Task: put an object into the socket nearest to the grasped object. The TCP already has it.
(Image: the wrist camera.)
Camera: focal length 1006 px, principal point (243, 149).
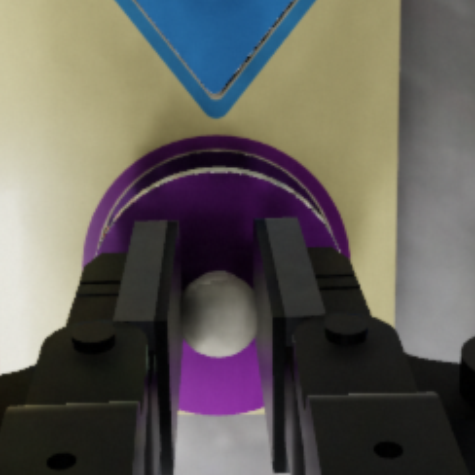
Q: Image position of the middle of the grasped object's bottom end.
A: (218, 290)
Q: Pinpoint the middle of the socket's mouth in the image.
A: (216, 268)
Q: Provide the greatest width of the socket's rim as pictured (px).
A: 237 px
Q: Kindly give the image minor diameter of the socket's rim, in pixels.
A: 228 px
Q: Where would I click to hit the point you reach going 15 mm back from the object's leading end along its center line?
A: (218, 324)
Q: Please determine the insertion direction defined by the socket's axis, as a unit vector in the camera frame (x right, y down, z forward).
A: [-0.02, -0.12, 0.99]
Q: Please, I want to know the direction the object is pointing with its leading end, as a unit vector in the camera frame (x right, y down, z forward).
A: [-0.02, -0.22, 0.98]
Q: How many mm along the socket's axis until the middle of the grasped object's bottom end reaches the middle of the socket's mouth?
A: Hard to tell from nearly end-on: probably 12 to 32 mm. A look from the side would help.
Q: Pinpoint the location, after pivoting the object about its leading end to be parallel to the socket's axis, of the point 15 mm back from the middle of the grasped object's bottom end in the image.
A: (218, 316)
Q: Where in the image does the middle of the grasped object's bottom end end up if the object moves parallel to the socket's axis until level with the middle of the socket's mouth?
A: (218, 266)
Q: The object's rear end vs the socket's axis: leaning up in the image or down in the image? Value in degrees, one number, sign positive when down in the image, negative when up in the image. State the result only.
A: 5
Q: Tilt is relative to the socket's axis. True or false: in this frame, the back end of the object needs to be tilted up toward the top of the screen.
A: True
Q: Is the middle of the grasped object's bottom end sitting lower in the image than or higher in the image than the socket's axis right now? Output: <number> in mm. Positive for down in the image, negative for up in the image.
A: 0
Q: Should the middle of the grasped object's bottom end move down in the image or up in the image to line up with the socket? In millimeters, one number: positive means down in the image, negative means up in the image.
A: 0
